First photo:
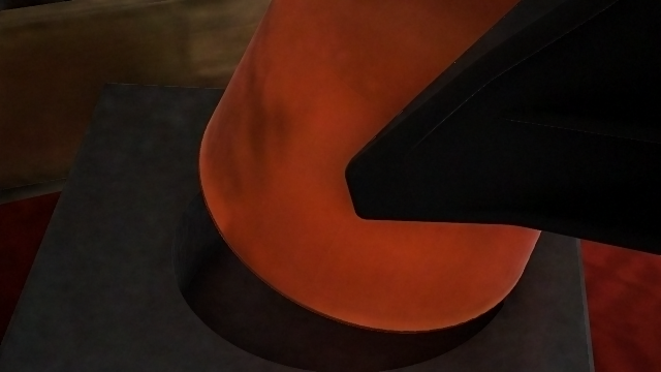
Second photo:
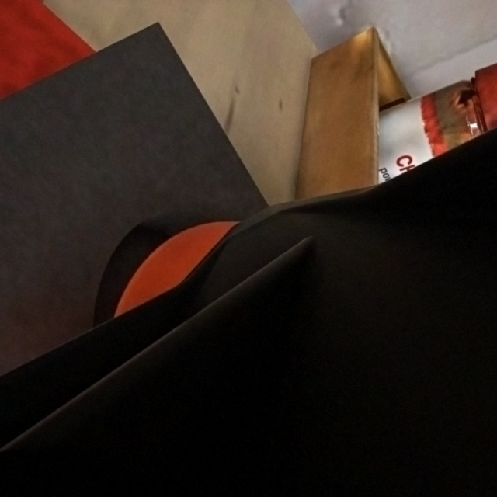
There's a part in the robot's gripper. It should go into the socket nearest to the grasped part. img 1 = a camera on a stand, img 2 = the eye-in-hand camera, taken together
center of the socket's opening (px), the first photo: x=344, y=244
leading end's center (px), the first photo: x=368, y=189
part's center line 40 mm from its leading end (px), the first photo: x=428, y=54
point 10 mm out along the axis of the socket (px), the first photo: x=344, y=209
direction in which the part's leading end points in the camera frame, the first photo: [-0.27, 0.64, 0.72]
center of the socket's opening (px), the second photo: x=203, y=331
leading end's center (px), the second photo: x=236, y=351
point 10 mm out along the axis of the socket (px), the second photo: x=229, y=327
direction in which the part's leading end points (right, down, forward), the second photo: [-0.59, 0.13, 0.80]
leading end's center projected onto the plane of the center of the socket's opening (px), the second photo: x=205, y=354
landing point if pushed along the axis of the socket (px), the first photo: x=367, y=231

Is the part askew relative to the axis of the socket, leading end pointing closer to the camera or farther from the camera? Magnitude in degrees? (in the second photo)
farther, 17°

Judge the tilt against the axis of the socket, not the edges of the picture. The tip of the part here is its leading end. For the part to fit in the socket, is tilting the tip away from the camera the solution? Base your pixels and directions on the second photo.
No

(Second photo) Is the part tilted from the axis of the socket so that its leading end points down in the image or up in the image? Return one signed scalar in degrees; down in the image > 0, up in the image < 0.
-5

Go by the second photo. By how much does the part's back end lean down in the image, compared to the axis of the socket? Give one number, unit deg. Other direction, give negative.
5

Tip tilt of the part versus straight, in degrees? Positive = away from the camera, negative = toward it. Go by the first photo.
+9°

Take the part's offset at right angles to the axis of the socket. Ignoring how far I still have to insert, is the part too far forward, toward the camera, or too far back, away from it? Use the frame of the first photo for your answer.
It's too far back.
